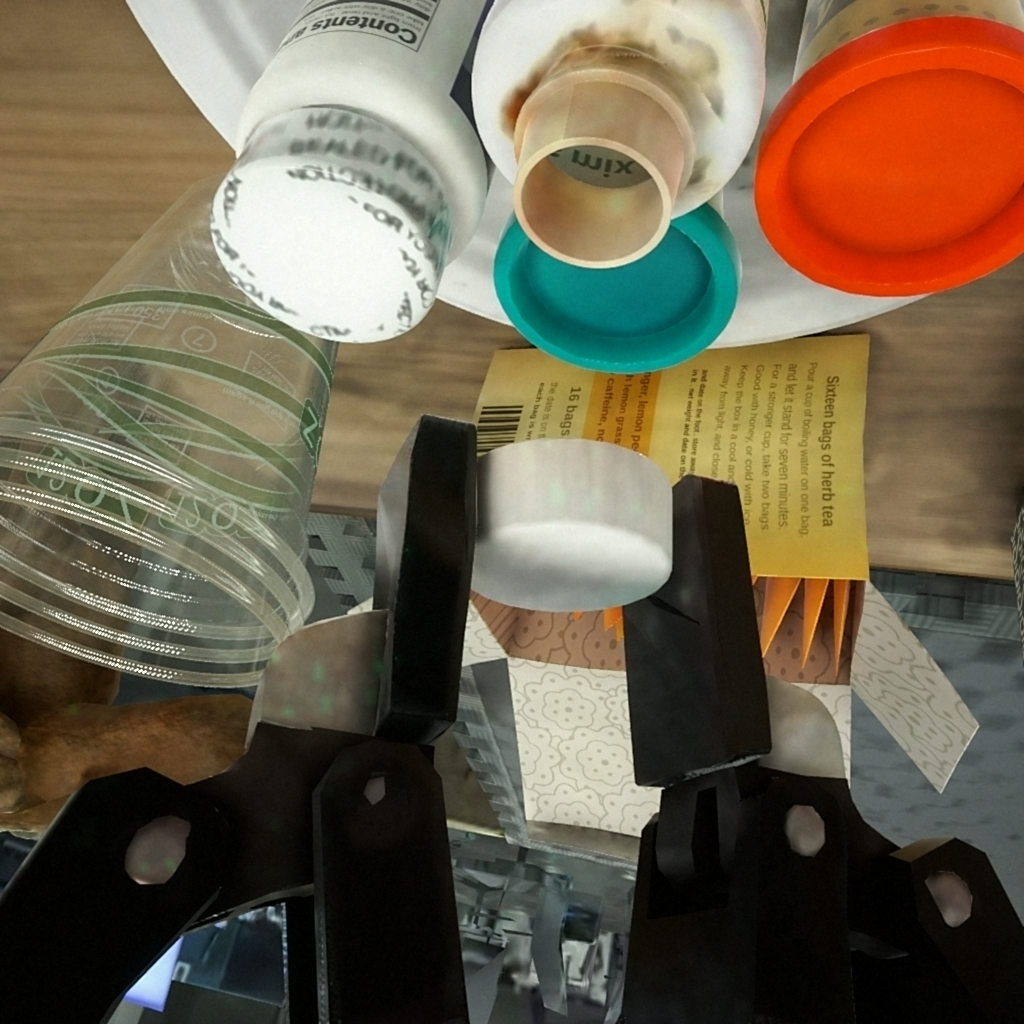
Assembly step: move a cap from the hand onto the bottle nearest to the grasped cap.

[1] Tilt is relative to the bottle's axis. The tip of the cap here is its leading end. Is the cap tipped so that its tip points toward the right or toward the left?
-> Its tip points toward the left.
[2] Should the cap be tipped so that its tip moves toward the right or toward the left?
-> Its tip should move toward the right.
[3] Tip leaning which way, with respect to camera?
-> Toward the camera.
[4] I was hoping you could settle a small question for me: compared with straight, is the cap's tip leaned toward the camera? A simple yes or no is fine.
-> Yes
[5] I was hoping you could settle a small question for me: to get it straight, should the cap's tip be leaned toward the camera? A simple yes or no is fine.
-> No
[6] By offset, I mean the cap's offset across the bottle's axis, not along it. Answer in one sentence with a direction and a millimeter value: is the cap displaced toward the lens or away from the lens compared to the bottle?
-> It is displaced 14 mm away from the lens.
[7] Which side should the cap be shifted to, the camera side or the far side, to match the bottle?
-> The camera side, 14 mm.
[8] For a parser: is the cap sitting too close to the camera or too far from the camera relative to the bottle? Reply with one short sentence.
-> It is too far from the camera.
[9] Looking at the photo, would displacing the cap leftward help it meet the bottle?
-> Yes
